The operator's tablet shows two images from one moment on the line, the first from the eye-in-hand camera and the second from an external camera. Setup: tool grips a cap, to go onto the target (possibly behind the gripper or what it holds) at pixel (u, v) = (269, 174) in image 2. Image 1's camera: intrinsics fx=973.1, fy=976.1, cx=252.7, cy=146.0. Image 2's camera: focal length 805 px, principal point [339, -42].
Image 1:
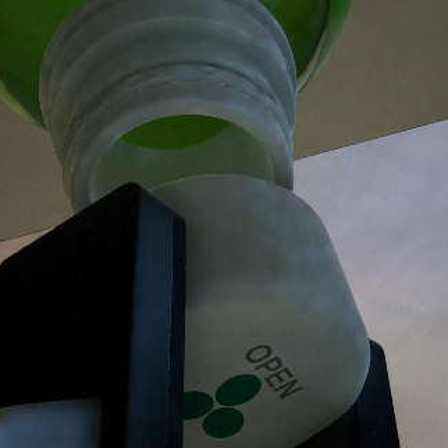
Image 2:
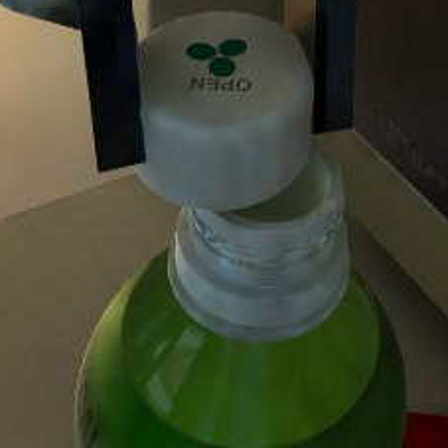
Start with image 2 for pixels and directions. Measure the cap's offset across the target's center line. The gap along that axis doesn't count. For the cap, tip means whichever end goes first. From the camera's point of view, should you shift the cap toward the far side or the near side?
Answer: The near side

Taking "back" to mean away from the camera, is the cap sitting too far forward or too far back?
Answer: too far back

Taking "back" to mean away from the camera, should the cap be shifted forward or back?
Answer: forward

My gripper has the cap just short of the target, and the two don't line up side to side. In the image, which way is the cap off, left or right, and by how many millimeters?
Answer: Left, 8.6 mm

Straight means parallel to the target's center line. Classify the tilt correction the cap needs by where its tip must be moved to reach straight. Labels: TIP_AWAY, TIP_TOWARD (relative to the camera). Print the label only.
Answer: TIP_TOWARD

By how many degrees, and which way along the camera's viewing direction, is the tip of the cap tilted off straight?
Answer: 3° away from the camera

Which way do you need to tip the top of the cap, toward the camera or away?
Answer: away

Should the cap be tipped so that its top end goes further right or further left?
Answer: right

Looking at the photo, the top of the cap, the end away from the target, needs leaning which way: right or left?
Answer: right
